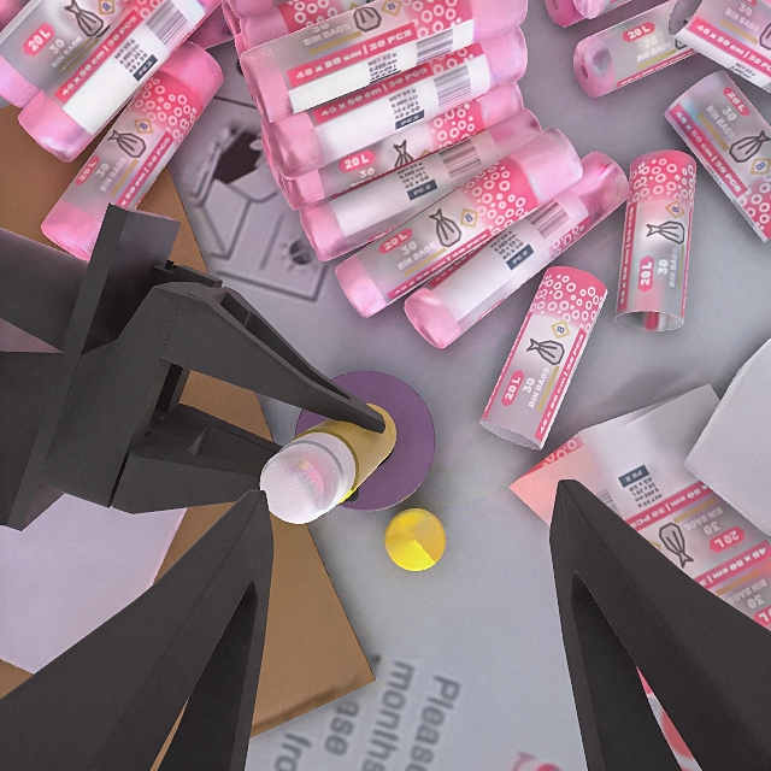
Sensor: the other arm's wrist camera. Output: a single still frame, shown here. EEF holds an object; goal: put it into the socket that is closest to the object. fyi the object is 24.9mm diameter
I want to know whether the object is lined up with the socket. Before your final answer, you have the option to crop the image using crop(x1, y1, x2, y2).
crop(240, 290, 460, 510)
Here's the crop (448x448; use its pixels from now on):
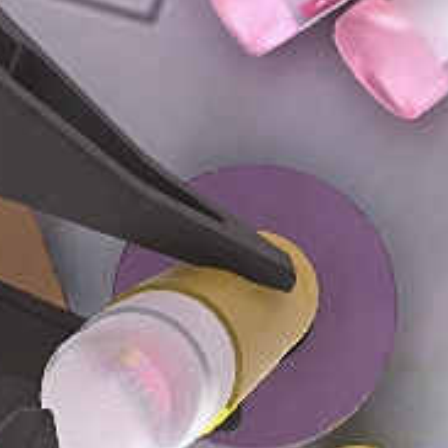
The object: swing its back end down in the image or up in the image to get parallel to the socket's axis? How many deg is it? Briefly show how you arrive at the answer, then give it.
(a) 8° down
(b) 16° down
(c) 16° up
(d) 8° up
Leading end at (258, 291)
50 mm back along its center line: (194, 340)
If it were straight, that would be at (242, 256)
The difference has a component of 82.4 px down in the image
At about 6.04 px/mm, that's 82.4 / 6.04 = 13.6 mm
Its back end leans asin(13.6 / 50) = 16° that way, so its leading end points up in the image
So: c
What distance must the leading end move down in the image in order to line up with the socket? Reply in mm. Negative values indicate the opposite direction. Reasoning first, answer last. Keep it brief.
Leading end at (258, 291), socket at (253, 304)
Gap along the axis ≈ 18.5 mm
Pushed straight in, it lands at (263, 301)
Its miss has a component of 2.4 px up in the image
Scale that way ≈ 4.66 px/mm
Offset = 2.4 / 4.66 = 0.5 mm
So: +0.5
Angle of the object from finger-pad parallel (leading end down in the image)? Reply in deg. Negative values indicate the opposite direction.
0
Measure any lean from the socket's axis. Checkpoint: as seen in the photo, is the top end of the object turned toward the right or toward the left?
left
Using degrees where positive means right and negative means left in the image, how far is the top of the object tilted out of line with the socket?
-9°
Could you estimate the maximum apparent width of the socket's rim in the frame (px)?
124
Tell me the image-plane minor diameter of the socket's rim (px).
122
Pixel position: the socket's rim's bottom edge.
(253, 367)
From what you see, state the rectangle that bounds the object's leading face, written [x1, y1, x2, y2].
[199, 231, 318, 352]
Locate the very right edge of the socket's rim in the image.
(316, 304)
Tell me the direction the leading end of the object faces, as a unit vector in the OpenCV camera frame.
[0.19, -0.09, 0.98]
